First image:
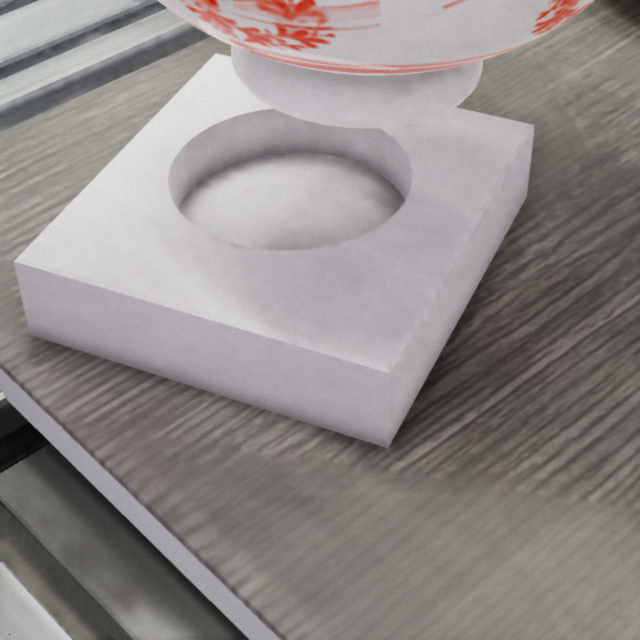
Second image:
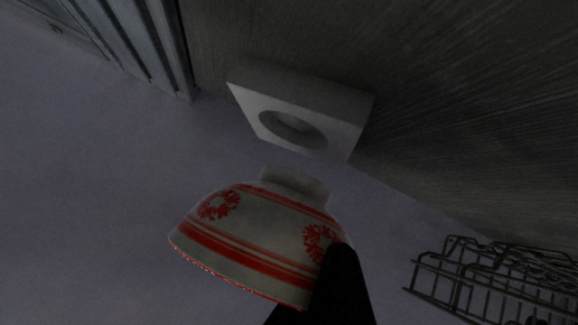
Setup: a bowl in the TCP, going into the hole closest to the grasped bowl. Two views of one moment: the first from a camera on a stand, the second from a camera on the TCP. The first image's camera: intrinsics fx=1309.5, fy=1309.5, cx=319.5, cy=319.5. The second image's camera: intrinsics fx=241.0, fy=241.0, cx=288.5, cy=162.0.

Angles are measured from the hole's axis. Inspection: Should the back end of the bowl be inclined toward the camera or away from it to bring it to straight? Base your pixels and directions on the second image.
The back end should be inclined 4.2° away from the camera.
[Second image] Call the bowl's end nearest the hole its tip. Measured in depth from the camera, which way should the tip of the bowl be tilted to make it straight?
Toward the camera
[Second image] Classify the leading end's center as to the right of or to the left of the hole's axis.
Right
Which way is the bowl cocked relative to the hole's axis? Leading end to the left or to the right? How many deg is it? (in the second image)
1.0° left
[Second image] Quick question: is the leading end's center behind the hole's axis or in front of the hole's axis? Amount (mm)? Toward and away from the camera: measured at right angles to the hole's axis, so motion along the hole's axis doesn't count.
1 mm in front
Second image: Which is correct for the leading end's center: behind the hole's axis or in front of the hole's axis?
In front
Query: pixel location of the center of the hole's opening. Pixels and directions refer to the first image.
[290, 173]
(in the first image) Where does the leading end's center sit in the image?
[355, 68]
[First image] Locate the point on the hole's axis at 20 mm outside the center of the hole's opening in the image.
[287, 95]
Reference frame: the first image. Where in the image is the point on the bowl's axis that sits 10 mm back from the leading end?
[358, 22]
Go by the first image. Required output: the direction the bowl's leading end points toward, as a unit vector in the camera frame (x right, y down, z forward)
[-0.04, 0.78, 0.63]
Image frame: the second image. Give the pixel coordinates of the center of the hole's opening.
[292, 131]
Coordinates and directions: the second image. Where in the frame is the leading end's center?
[297, 180]
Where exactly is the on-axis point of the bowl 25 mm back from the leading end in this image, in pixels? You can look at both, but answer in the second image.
[283, 215]
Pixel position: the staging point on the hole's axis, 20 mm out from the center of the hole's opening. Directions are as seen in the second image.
[281, 156]
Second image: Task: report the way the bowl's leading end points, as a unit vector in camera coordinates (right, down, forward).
[0.37, -0.89, 0.28]
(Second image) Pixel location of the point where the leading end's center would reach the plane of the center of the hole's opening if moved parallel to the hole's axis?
[314, 140]
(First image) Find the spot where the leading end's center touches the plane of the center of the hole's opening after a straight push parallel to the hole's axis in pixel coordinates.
[355, 194]
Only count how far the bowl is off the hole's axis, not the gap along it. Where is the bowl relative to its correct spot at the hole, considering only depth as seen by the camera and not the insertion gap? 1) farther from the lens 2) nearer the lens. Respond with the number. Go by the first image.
2
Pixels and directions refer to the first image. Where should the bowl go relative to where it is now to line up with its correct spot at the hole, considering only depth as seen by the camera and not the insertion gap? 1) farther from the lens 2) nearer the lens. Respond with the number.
1
